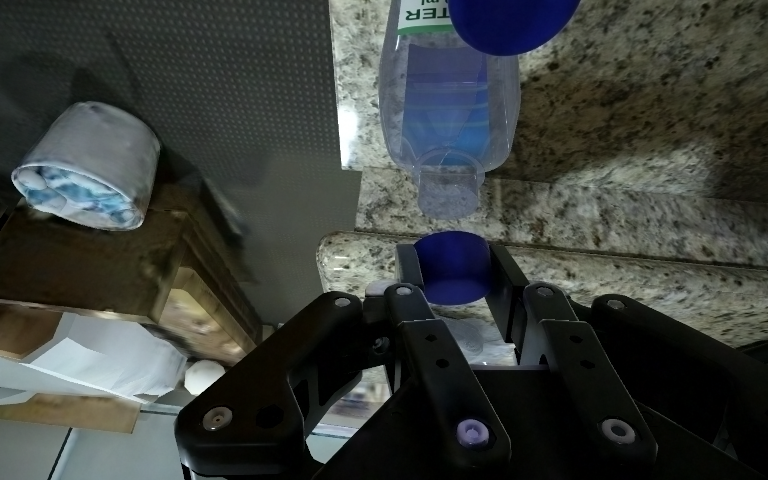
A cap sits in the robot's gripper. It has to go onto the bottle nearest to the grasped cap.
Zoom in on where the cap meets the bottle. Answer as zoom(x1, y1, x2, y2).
zoom(360, 140, 520, 300)
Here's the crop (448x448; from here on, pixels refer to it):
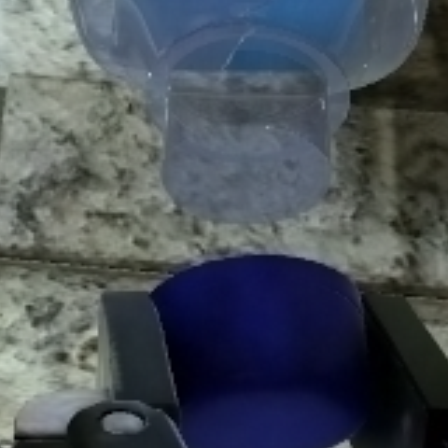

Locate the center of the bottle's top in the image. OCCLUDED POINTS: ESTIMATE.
(245, 177)

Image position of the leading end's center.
(249, 309)

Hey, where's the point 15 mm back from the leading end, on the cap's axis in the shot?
(258, 405)

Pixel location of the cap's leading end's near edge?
(250, 251)

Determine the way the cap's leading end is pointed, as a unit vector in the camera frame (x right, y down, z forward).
[0.00, -0.85, 0.52]

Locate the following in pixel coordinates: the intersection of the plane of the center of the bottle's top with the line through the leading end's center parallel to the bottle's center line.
(251, 186)

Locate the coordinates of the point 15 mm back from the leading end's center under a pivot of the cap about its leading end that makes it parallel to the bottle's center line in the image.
(248, 406)

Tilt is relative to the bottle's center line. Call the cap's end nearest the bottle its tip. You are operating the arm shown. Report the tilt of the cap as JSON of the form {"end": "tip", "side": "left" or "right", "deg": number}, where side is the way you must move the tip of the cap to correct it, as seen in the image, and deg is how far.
{"end": "tip", "side": "right", "deg": 5}

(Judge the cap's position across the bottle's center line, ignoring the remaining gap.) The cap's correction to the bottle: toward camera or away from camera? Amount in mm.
Toward camera, 2.4 mm.

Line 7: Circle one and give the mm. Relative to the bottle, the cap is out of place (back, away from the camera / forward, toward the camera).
Back, away from the camera, 2.4 mm

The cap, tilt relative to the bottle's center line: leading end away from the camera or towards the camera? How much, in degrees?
Away, 1°

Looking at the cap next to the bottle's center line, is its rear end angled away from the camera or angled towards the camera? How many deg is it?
Towards, 1°
